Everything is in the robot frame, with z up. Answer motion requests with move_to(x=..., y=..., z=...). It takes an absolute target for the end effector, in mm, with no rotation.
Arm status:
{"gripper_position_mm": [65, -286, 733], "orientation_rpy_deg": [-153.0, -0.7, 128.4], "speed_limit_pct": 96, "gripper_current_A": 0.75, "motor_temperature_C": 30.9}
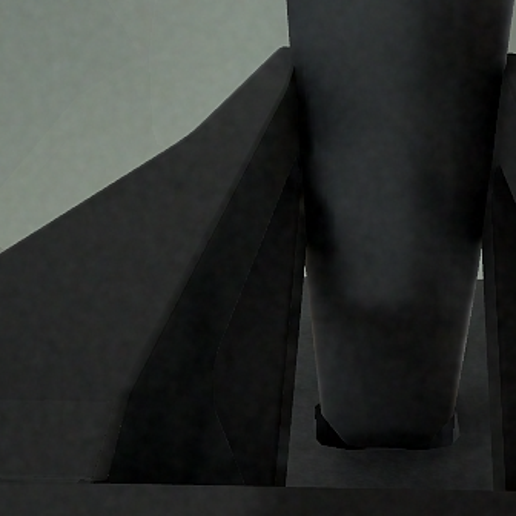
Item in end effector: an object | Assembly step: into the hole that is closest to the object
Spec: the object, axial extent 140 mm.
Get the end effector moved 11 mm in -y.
move_to(x=65, y=-297, z=733)

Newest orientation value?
[-153.0, -0.7, 128.4]
